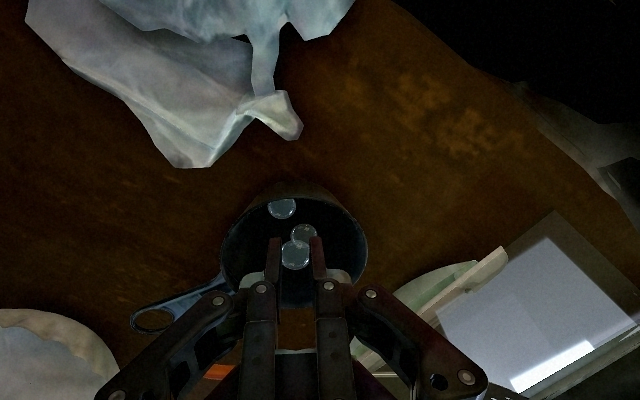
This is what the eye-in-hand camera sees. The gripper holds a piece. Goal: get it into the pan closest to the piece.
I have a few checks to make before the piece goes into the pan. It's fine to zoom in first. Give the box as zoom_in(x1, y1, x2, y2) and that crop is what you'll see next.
zoom_in(120, 90, 370, 340)
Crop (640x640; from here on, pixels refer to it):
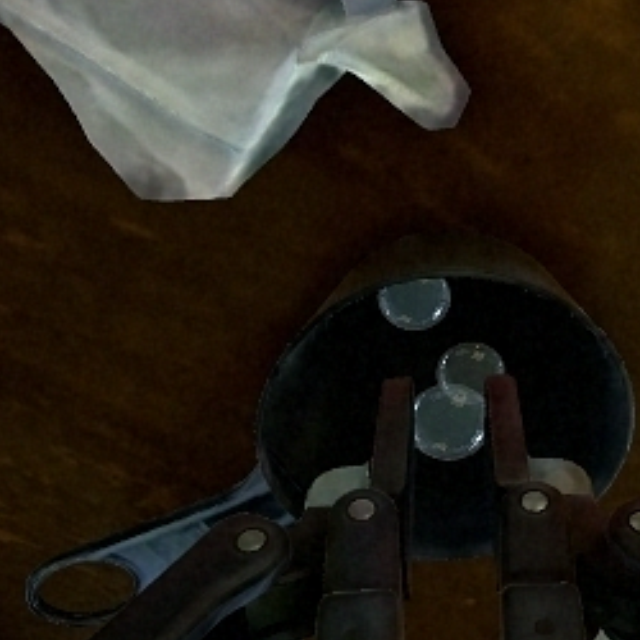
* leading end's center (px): (449, 412)
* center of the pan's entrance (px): (446, 431)
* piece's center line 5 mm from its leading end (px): (449, 426)
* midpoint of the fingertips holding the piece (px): (449, 410)
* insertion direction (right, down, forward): [-0.06, -0.49, 0.87]
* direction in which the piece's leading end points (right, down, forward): [-0.07, -0.46, 0.88]
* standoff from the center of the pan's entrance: 6.0 mm
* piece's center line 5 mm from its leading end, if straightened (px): (449, 426)
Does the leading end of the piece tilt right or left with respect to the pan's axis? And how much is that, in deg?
0°
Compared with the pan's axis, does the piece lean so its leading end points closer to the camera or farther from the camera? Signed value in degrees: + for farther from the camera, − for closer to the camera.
2
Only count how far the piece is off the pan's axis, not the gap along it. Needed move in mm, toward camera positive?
-10.1 mm
